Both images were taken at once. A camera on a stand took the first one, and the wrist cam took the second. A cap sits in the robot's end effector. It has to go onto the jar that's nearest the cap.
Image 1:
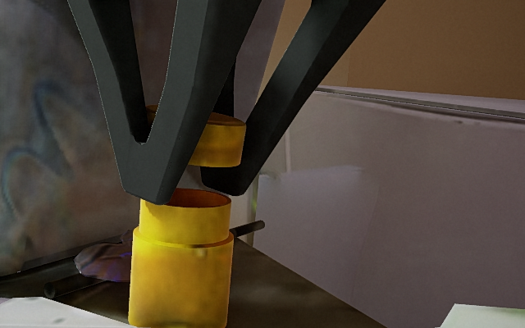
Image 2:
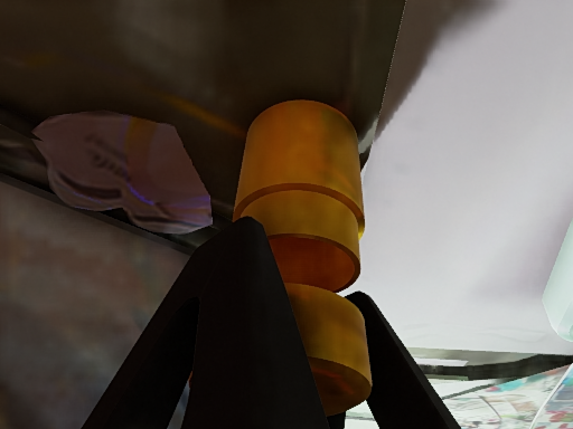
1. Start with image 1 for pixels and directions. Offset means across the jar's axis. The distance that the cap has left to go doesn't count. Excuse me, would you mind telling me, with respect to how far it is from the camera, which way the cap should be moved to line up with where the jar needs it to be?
Nearer the camera

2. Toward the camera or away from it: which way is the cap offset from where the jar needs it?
Away

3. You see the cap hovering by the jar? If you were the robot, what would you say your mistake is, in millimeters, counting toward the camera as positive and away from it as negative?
-2.0 mm

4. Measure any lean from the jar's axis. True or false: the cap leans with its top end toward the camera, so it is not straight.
True

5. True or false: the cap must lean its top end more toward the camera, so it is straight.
False

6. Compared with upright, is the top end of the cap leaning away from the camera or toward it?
toward

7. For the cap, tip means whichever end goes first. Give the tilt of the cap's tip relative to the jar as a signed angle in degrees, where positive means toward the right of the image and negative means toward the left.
-5°

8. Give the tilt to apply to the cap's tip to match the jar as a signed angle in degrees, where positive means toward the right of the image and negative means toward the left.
+5°
